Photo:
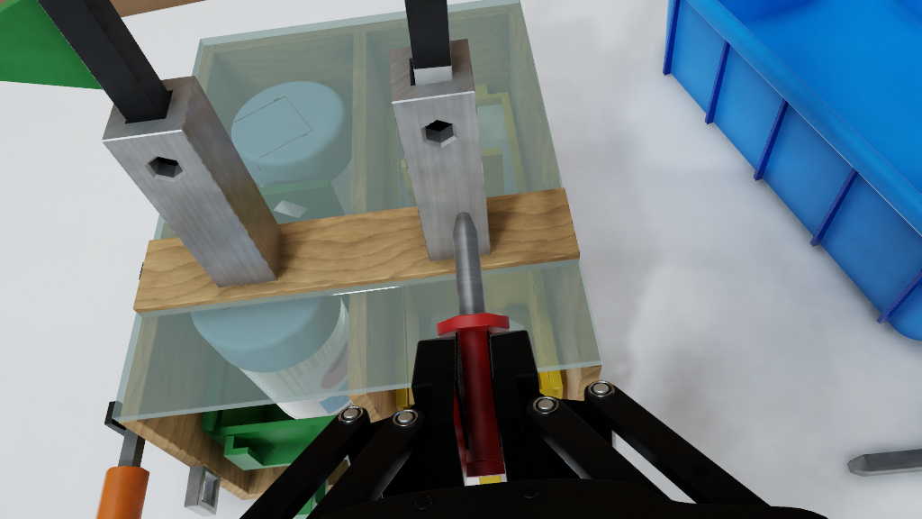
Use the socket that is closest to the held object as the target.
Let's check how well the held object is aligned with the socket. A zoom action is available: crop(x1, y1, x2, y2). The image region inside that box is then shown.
crop(270, 40, 580, 350)
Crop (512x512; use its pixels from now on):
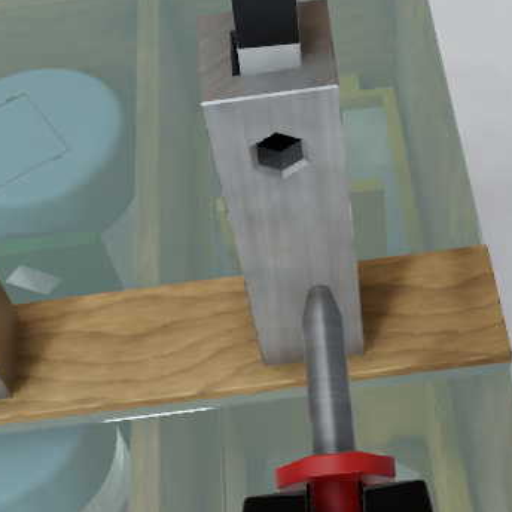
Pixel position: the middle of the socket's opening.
[279, 155]
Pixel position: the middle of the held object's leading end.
[319, 288]
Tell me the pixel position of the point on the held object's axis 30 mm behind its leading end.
[337, 489]
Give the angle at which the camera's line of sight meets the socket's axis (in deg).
45°
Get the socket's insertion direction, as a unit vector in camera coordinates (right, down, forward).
[-0.08, -0.82, 0.56]
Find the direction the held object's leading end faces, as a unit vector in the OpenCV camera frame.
[-0.08, -0.94, 0.34]
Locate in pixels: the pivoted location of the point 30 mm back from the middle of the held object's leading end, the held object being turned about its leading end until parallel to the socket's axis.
[339, 469]
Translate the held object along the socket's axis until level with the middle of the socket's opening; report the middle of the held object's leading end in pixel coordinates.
[307, 186]
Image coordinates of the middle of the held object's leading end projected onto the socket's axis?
[289, 258]
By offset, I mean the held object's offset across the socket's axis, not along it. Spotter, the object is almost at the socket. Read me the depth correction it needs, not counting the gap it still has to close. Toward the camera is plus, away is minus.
+7 mm
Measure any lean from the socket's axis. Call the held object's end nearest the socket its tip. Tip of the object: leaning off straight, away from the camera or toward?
Toward
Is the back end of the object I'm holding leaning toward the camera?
No.
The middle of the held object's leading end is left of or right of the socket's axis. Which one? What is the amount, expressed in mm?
right, 4 mm
